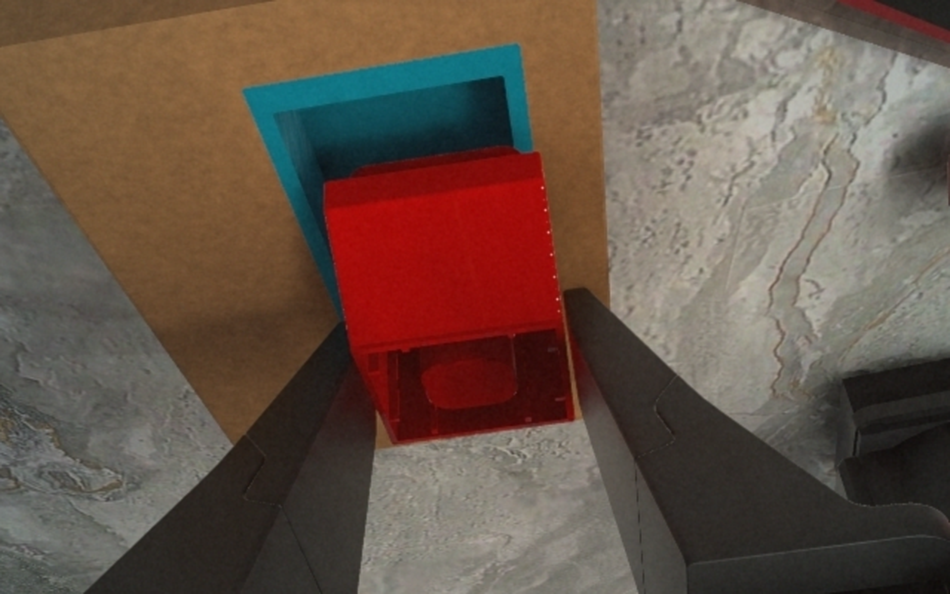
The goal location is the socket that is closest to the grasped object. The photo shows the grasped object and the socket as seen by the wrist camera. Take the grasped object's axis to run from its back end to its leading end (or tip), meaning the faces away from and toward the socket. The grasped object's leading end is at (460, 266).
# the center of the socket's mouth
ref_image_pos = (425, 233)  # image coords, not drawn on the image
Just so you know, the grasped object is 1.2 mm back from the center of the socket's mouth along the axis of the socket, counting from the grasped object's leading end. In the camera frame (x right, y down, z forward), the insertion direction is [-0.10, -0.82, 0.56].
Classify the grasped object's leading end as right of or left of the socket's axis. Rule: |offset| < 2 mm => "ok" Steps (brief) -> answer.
Leading end at (460, 266), socket at (425, 233)
Gap along the axis ≈ 1.2 mm
Pushed straight in, it lands at (459, 260)
Its miss has a component of 31.2 px right
Scale that way ≈ 5.95 px/mm
Offset = 31.2 / 5.95 = 5.2 mm
Final answer: right
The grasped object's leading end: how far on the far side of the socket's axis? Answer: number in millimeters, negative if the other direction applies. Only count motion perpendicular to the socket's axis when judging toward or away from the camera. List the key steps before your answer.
Leading end at (460, 266), socket at (425, 233)
Gap along the axis ≈ 1.2 mm
Pushed straight in, it lands at (459, 260)
Its miss has a component of 30.1 px away from the camera
Scale that way ≈ 3.59 px/mm
Offset = 30.1 / 3.59 = 8.4 mm
Final answer: 8.4
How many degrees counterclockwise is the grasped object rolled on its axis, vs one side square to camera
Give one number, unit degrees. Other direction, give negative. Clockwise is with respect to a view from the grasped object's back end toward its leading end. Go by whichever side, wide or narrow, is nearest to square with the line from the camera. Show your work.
Across its leading end, its midline runs from (383, 277) to (537, 255)
Square to the camera, that would run from (382, 272) to (538, 259)
So it's rolled about 5° counterclockwise
Final answer: 5
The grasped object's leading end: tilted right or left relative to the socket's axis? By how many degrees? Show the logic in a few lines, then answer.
Leading end at (460, 266)
20 mm back along its center line: (468, 367)
If it were straight, that would be at (471, 366)
The difference has a component of 2.5 px left
At about 6.23 px/mm, that's 2.5 / 6.23 = 0.4 mm
Its back end leans asin(0.4 / 20) = 1° that way, so its leading end points right
Final answer: 1 deg right
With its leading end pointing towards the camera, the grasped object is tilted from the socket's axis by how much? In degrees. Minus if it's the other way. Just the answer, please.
0
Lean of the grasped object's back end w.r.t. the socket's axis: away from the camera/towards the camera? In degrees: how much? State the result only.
0 deg
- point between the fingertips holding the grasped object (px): (476, 316)
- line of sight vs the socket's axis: 52 deg
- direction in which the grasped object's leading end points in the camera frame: [-0.08, -0.83, 0.56]
